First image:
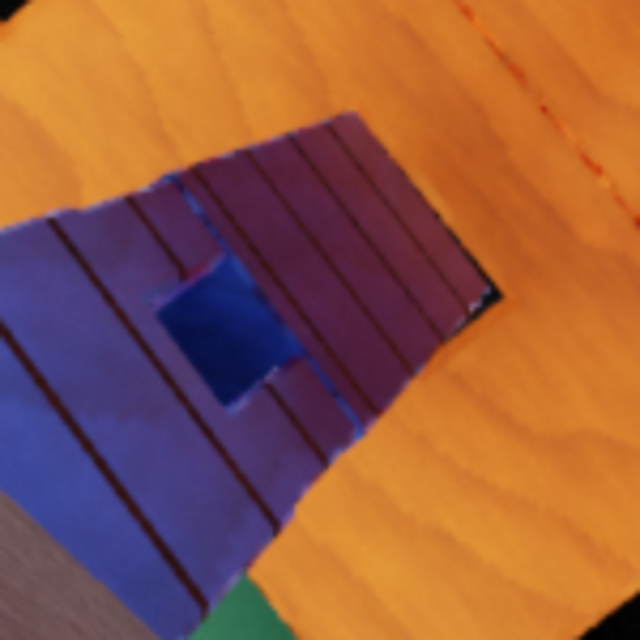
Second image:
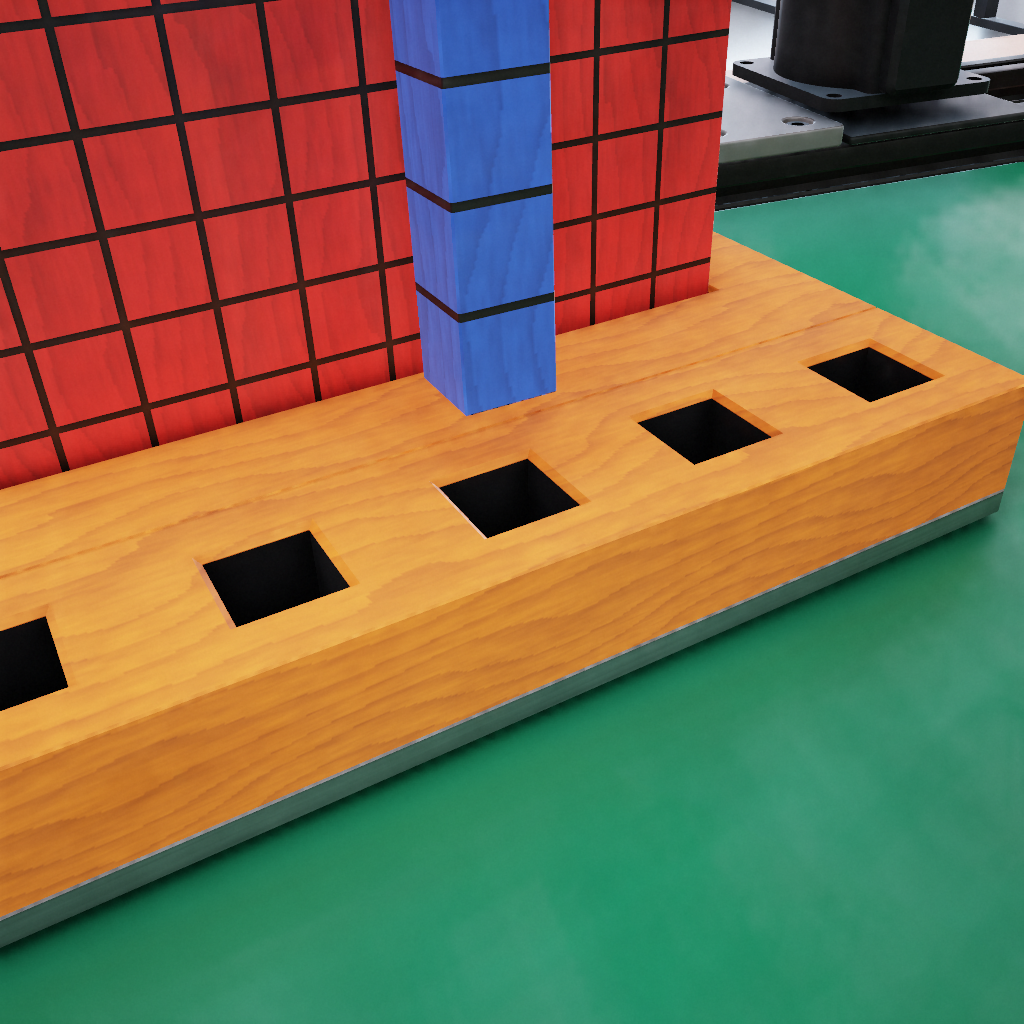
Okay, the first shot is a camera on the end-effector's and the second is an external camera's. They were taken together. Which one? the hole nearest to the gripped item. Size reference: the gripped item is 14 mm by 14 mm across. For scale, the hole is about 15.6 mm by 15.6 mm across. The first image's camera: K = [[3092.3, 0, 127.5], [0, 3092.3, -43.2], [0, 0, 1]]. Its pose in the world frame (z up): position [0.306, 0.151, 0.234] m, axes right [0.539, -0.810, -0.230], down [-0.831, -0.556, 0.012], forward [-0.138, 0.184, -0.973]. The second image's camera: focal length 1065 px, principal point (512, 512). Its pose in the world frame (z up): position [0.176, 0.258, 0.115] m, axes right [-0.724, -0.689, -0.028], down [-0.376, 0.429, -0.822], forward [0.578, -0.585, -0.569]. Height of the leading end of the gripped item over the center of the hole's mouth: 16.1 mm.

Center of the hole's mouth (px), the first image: (341, 278)
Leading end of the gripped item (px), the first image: (334, 266)
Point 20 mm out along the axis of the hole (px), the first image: (288, 315)
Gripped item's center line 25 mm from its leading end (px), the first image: (270, 309)
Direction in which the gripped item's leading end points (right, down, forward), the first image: [0.20, 0.00, 0.98]
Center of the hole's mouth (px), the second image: (508, 490)
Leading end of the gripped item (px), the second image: (489, 385)
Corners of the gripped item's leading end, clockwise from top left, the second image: (423, 378), (510, 356), (557, 392), (466, 417)
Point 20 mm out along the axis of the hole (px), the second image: (504, 368)
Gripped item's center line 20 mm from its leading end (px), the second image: (481, 246)
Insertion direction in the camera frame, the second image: [0.03, 0.82, 0.57]
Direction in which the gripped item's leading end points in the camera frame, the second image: [0.04, 0.84, 0.54]
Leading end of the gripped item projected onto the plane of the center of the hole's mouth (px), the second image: (493, 481)
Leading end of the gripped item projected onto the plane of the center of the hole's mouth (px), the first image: (373, 239)

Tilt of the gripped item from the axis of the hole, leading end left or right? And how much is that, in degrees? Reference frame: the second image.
1 deg right

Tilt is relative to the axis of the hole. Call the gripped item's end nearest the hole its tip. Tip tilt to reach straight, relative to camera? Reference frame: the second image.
2° away from the camera.

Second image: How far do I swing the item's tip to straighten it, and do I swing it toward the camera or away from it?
2°, away from the camera

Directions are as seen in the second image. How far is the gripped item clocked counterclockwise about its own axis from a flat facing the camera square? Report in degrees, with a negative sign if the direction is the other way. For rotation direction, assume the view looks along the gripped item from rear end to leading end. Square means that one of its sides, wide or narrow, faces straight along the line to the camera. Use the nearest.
+25

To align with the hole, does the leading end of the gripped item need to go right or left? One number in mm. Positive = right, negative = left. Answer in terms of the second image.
+2

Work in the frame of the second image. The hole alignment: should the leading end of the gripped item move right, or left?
Right

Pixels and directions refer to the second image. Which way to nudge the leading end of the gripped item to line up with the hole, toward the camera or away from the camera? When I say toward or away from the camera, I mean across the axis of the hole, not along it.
Toward

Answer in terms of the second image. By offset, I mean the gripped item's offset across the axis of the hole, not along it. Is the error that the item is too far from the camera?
Yes

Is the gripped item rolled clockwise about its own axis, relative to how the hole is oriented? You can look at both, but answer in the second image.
Yes
